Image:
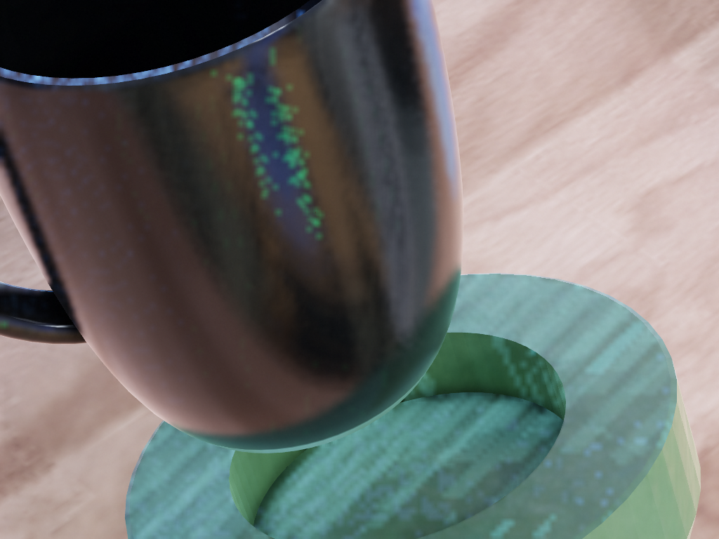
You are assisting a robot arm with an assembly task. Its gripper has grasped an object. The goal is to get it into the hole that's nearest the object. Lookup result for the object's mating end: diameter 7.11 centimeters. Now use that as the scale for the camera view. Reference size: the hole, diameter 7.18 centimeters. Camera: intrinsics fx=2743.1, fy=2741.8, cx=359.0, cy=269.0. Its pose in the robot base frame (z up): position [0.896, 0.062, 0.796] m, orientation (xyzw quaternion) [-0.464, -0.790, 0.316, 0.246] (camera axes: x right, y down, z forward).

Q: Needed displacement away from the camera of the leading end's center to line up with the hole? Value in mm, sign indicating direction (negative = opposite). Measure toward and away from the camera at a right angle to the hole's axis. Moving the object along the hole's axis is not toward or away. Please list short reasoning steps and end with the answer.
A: Leading end at (299, 347), hole at (395, 436)
Gap along the axis ≈ 38.7 mm
Pushed straight in, it lands at (353, 501)
Its miss has a component of 47.6 px toward the camera
Scale that way ≈ 2.81 px/mm
Offset = 47.6 / 2.81 = 16.9 mm
=> 16.9
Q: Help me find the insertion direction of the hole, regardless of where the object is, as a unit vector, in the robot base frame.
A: [0.00, 0.40, -0.91]
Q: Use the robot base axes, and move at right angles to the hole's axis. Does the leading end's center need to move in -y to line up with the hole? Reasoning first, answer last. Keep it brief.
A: Move right ≈ 12.4 mm, along [-0.63, 0.71, 0.32]
Move away from the camera ≈ 16.9 mm, along [-0.78, -0.57, -0.25]
y: 12.4 × 0.71 + 16.9 × -0.57 = -0.8 mm
=> yes
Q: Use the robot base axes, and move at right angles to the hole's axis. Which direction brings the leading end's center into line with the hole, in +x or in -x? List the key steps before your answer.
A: Move right ≈ 12.4 mm, along [-0.63, 0.71, 0.32]
Move away from the camera ≈ 16.9 mm, along [-0.78, -0.57, -0.25]
x: 12.4 × -0.63 + 16.9 × -0.78 = -21.0 mm
=> -x
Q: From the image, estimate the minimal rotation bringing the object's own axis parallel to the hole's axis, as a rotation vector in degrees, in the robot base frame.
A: [7, -7, -3]
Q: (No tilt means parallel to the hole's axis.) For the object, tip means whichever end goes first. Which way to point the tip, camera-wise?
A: Toward the camera.
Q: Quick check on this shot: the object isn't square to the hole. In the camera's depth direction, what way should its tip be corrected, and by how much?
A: Toward the camera, 10°
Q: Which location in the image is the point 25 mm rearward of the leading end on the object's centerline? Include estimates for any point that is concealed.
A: (266, 252)
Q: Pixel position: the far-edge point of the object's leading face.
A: (269, 256)
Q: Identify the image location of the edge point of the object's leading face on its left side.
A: (156, 395)
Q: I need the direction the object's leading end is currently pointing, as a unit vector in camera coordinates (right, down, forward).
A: [0.23, 0.73, 0.65]
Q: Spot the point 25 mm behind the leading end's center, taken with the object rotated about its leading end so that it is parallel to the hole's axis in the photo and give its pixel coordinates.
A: (261, 241)
